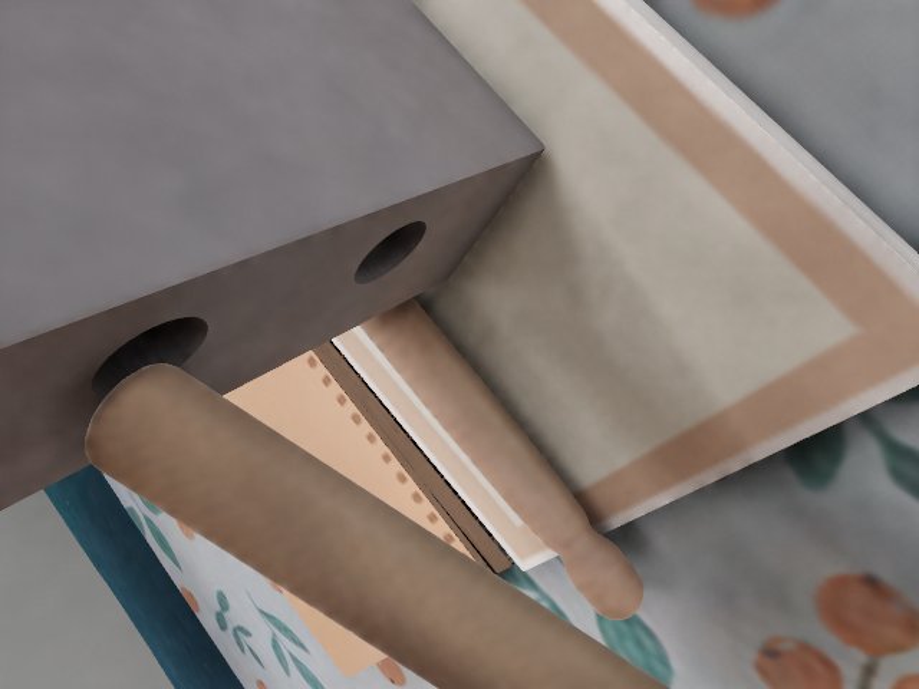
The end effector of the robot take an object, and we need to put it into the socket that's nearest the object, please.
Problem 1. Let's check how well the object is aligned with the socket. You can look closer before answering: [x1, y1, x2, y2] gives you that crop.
[0, 119, 570, 689]
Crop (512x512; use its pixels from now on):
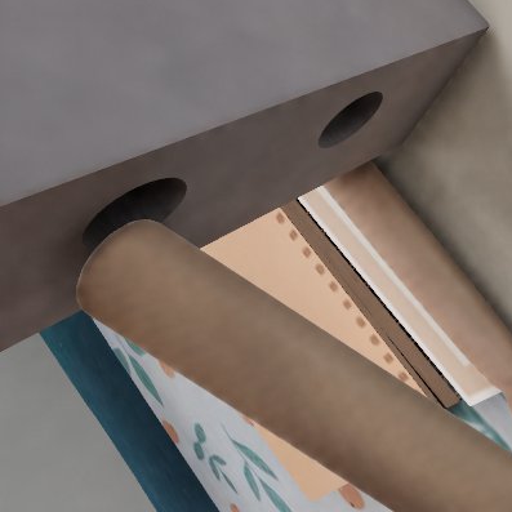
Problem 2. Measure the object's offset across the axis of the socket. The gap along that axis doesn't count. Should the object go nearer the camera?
No
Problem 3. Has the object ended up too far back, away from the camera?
No
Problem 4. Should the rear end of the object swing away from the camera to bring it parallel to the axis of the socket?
no
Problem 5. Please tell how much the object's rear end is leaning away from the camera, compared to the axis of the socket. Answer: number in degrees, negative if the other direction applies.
2
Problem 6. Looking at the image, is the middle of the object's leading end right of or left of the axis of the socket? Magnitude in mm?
left, 7.3 mm
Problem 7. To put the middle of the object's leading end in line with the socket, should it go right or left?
right
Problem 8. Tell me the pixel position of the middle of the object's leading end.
(101, 251)
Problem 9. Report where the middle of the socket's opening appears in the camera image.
(137, 214)
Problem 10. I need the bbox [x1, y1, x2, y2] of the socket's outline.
[82, 177, 186, 249]
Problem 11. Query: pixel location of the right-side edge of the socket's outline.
(186, 184)
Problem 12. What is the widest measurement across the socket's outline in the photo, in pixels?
119 px
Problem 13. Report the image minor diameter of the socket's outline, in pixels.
44 px
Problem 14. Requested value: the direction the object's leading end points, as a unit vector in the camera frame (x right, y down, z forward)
[-0.83, -0.55, -0.02]
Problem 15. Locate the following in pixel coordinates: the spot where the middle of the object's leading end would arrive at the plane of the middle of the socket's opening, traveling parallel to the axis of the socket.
(91, 238)
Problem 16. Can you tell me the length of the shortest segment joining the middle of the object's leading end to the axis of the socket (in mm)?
7.4 mm
